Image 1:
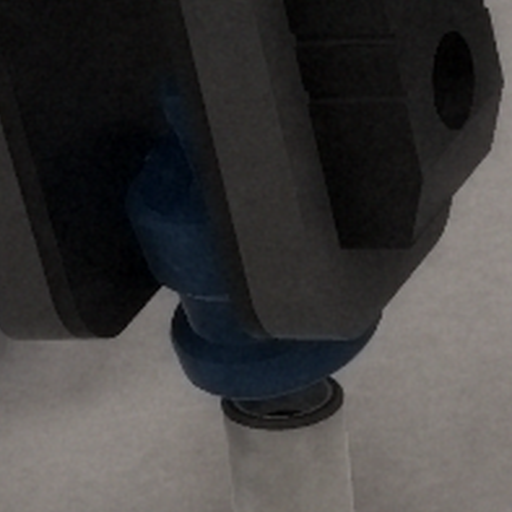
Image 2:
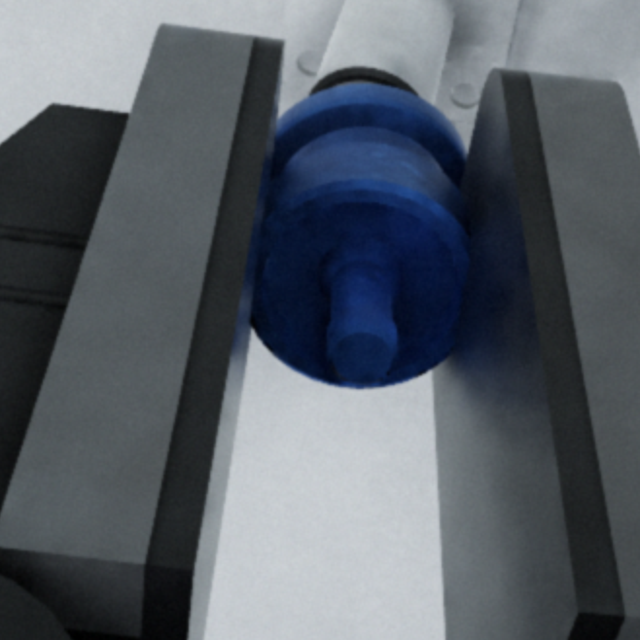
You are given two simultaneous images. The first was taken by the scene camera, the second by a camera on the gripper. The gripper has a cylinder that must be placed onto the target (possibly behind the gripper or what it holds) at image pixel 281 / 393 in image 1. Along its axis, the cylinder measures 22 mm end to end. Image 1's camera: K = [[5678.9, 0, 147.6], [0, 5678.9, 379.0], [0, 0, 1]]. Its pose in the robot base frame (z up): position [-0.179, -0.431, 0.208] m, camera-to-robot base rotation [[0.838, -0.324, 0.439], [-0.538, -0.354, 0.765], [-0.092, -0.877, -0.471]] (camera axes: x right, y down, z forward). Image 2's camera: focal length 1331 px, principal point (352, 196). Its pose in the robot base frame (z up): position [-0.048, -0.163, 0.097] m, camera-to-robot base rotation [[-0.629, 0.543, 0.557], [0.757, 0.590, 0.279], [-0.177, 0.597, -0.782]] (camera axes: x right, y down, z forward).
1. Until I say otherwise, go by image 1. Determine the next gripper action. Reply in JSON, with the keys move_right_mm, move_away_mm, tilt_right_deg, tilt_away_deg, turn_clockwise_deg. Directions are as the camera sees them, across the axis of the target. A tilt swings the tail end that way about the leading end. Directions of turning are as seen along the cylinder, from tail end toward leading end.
{"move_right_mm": -0.6, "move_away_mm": -2.4, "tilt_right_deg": 13, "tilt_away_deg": 9, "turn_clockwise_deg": 0}
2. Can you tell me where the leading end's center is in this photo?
(284, 336)
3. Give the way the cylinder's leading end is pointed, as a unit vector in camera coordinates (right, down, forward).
[0.32, 0.75, 0.58]
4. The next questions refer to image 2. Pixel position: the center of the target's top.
(365, 123)
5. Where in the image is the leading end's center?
(361, 180)
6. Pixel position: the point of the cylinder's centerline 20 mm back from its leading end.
(362, 335)
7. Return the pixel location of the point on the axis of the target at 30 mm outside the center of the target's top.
(262, 461)
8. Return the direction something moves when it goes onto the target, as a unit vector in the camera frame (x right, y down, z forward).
[0.18, -0.60, 0.78]
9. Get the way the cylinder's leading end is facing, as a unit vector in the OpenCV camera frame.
[0.00, -0.42, 0.91]
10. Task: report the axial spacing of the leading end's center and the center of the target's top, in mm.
3.1 mm
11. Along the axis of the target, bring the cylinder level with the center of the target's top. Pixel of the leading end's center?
(369, 153)
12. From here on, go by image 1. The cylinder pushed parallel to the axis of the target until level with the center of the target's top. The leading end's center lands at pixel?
(288, 376)
